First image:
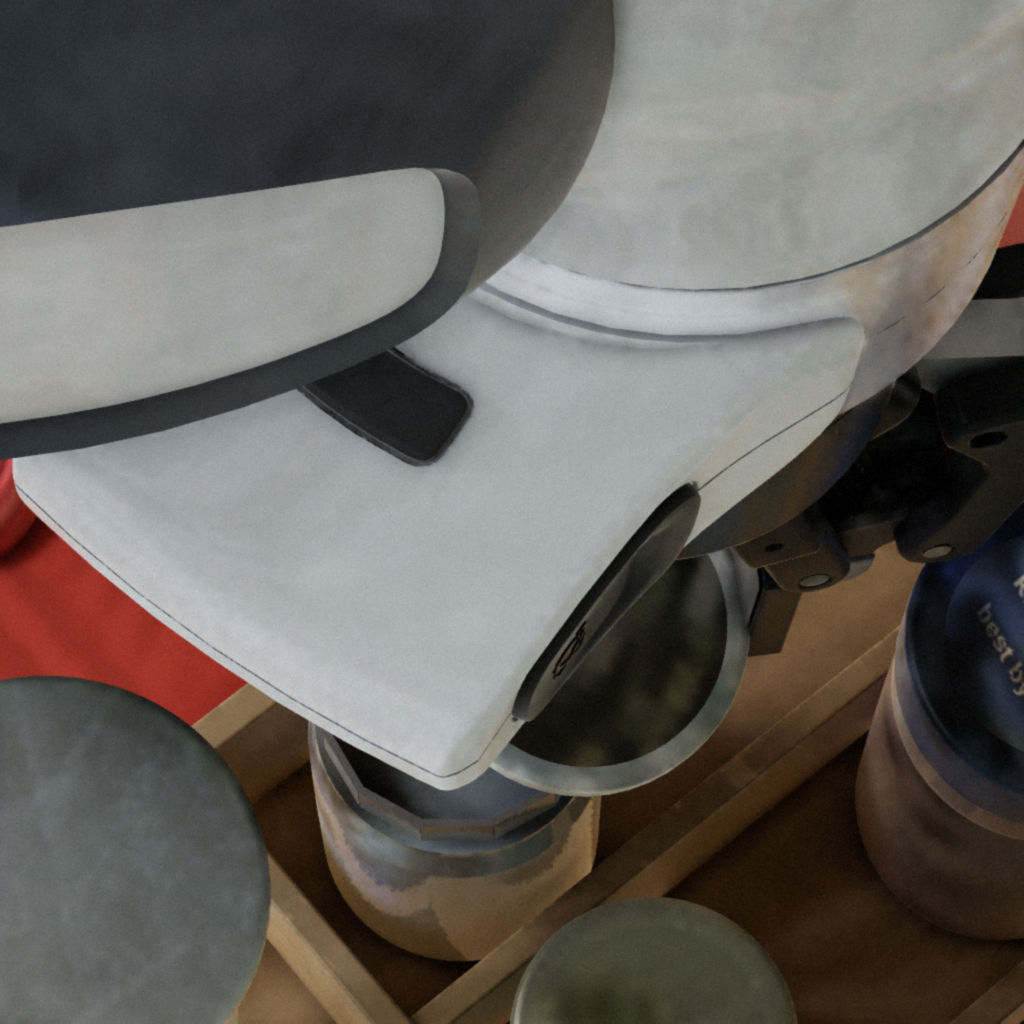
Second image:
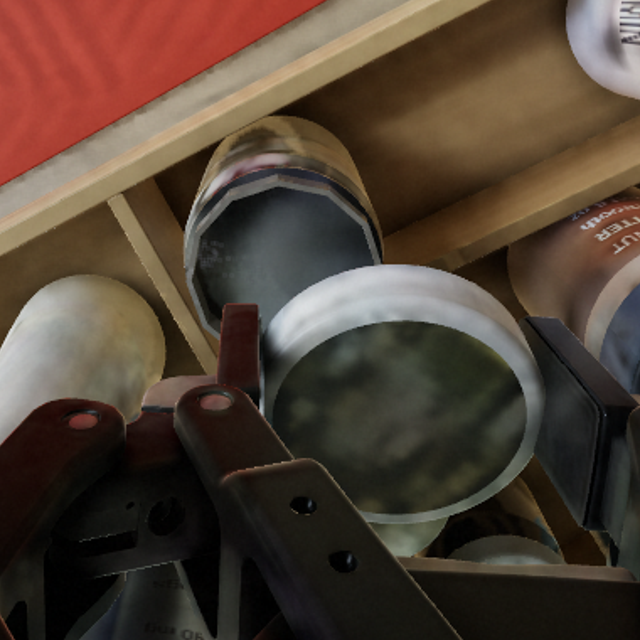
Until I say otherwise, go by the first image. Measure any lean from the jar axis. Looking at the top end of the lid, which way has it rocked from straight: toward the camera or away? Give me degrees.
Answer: Toward the camera, 13.9°
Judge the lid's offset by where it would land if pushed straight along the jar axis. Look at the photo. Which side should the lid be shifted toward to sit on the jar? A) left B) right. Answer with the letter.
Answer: A
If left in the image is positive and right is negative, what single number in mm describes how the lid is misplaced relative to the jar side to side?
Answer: -21.3 mm
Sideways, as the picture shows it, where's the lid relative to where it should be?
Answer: Too far right
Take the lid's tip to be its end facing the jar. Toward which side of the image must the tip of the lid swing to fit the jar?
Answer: Right
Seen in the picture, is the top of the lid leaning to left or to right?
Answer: right
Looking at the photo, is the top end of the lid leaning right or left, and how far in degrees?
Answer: Right, 2.7°
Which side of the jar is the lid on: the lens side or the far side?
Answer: the lens side
